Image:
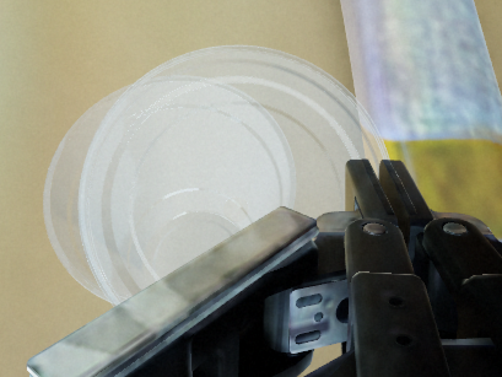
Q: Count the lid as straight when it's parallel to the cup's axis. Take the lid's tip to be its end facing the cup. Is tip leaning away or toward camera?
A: away
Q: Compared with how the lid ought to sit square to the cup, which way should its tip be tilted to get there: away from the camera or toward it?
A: Toward it
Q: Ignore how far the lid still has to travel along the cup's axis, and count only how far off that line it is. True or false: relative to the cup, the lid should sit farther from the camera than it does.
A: True
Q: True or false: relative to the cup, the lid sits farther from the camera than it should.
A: False
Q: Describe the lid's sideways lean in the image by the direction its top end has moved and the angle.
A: Left, 9.0°
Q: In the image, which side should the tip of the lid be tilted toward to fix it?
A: Left
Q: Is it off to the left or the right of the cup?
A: right
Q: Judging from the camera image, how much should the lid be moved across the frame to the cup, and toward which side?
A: 19.5 mm toward the left
